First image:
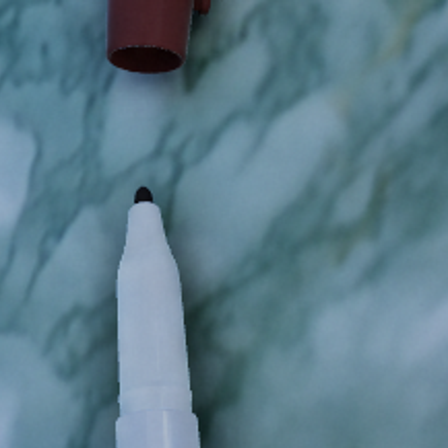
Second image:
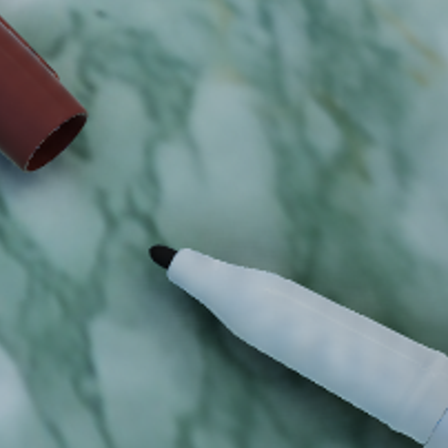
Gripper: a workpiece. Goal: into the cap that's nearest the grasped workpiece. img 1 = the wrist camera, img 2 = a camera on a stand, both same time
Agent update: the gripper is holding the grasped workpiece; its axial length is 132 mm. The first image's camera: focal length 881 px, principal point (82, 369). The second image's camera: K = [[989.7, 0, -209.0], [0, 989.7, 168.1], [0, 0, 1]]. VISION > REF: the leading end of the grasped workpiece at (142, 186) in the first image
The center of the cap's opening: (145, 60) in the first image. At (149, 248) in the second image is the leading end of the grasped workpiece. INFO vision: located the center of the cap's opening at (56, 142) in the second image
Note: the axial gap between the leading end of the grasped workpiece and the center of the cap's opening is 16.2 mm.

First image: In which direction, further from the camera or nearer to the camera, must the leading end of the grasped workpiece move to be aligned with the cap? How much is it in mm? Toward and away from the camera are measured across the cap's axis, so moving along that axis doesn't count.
2.7 mm nearer
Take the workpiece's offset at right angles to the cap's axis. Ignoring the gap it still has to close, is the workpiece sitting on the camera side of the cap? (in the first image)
No
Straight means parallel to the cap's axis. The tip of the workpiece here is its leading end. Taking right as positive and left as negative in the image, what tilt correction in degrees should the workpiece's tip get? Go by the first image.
7°
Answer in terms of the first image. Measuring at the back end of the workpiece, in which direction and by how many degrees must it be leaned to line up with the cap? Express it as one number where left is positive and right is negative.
+7°
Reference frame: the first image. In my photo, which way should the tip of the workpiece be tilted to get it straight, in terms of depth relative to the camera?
Toward the camera
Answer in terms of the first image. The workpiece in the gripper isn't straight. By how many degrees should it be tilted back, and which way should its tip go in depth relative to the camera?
18°, tip toward the camera
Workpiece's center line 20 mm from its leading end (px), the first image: (150, 324)
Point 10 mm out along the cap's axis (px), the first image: (140, 135)
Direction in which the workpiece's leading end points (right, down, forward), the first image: [-0.03, -0.95, 0.32]
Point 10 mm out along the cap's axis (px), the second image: (115, 201)
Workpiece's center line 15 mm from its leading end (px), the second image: (273, 314)
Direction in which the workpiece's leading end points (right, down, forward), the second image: [-0.69, -0.43, 0.57]
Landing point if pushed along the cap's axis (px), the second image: (53, 153)
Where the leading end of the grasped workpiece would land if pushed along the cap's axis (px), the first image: (151, 67)
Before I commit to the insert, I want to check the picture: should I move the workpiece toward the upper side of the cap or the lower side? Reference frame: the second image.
Move it toward the upper side in the picture.
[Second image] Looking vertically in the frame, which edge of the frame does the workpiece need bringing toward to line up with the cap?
The top edge
